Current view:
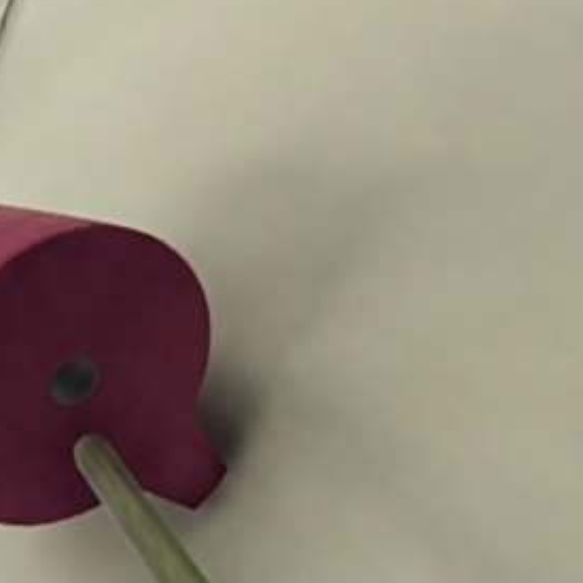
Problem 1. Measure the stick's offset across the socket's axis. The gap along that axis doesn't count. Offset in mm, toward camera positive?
-6.3 mm

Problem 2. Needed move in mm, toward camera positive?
6.3 mm

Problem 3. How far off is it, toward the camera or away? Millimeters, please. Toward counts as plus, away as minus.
-6.3 mm

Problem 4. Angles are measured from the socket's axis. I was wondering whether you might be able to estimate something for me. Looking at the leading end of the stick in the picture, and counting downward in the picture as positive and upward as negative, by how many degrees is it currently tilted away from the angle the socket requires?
-12°

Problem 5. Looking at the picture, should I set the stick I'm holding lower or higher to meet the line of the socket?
higher

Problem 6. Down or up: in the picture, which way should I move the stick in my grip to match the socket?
up

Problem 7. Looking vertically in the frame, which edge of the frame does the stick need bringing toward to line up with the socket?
The top edge

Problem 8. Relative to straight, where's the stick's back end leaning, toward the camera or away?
It's leaning away from the camera.
